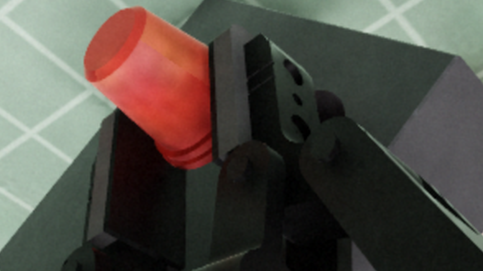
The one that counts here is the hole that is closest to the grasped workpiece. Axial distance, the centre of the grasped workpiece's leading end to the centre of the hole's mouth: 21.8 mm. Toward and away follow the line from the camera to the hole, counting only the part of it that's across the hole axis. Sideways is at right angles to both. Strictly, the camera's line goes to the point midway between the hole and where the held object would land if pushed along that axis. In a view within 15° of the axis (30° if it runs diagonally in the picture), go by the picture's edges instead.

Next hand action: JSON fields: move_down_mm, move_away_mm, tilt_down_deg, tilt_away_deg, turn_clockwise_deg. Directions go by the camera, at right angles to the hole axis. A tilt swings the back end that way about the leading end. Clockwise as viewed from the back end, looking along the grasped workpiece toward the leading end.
{"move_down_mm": -8.5, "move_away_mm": -2.0, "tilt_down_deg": -4, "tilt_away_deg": 4, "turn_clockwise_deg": 0}
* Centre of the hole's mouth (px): (294, 140)
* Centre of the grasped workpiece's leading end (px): (210, 113)
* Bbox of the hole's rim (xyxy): [246, 90, 344, 193]
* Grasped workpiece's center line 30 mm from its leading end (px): (114, 43)
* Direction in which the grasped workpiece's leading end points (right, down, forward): [0.64, 0.51, 0.57]
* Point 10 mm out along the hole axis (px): (268, 117)
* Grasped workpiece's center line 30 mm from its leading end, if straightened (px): (117, 33)
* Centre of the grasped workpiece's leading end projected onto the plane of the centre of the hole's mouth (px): (268, 162)
